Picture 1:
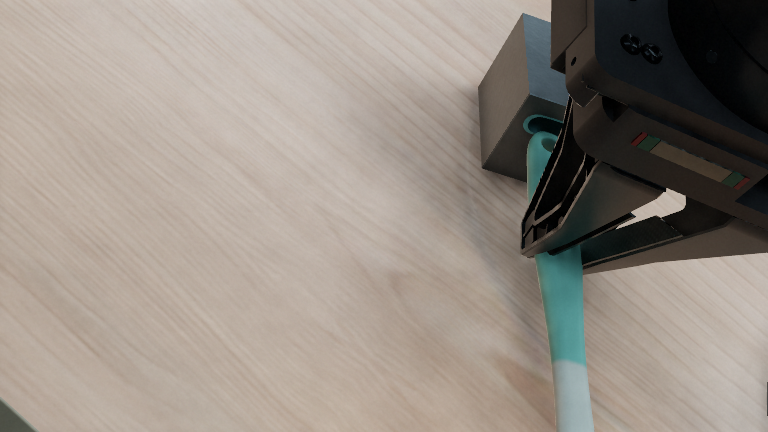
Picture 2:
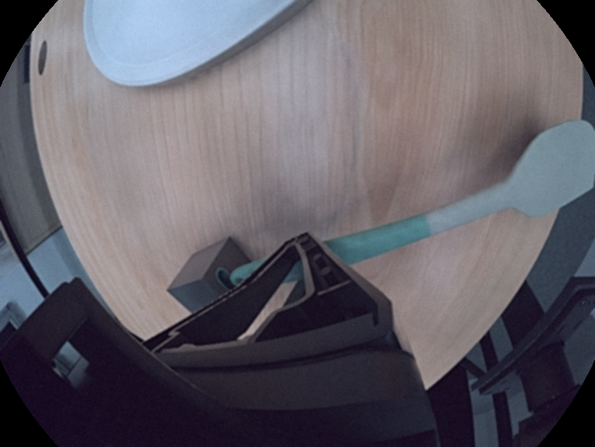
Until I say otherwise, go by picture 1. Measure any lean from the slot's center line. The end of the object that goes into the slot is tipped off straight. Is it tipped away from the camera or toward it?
away
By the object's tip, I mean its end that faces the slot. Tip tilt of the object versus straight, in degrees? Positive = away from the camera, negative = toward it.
+2°
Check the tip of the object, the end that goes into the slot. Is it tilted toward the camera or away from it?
Away from it
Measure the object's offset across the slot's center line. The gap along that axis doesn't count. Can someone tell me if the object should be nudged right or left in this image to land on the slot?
It should be nudged right.
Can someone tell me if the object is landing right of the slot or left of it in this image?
It's landing left of it.
